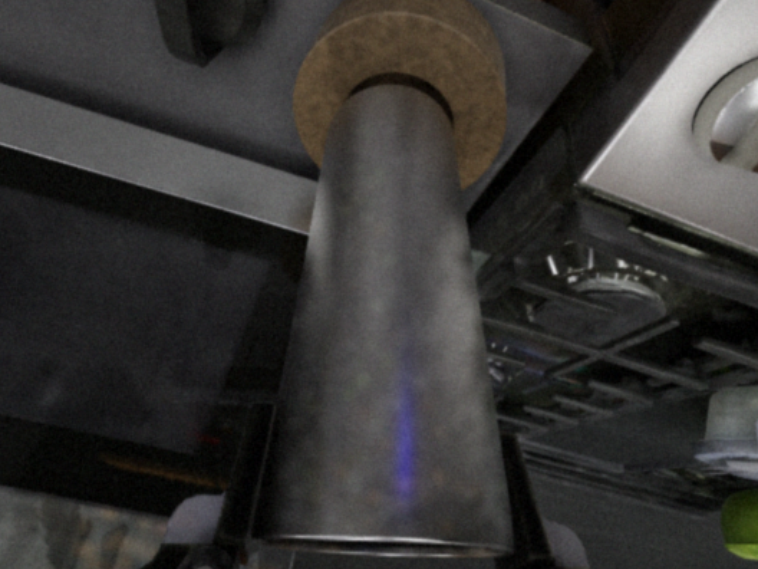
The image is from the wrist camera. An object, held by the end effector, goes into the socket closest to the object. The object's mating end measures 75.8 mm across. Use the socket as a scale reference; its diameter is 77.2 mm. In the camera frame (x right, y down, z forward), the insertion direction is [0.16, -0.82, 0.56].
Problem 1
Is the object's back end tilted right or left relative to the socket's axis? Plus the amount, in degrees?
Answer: 7° right

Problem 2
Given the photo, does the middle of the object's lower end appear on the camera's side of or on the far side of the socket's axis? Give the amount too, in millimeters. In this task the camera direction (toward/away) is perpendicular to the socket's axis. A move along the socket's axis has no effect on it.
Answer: 10.1 mm to the camera's side

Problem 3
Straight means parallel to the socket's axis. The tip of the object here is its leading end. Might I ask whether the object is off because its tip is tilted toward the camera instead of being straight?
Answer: No
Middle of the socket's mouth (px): (395, 130)
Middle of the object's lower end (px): (389, 145)
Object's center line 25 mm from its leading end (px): (389, 172)
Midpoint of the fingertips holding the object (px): (383, 406)
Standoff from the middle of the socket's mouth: 29.9 mm
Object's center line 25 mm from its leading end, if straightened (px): (383, 173)
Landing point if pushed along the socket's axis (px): (396, 116)
